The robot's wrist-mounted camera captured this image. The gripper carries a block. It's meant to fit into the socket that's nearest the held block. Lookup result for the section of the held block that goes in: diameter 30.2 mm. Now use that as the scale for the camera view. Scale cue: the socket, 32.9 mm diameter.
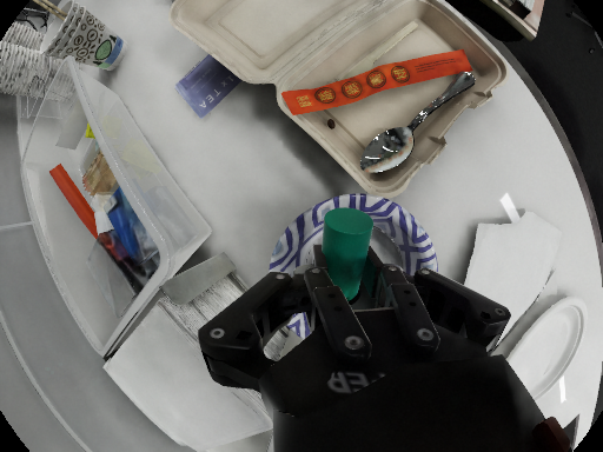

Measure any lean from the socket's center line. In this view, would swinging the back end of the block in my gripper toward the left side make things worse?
No
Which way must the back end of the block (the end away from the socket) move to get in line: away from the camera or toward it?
Away from the camera
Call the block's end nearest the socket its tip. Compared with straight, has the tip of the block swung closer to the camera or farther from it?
farther
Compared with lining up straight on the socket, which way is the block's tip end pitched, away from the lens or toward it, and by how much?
Away from the lens, 10°
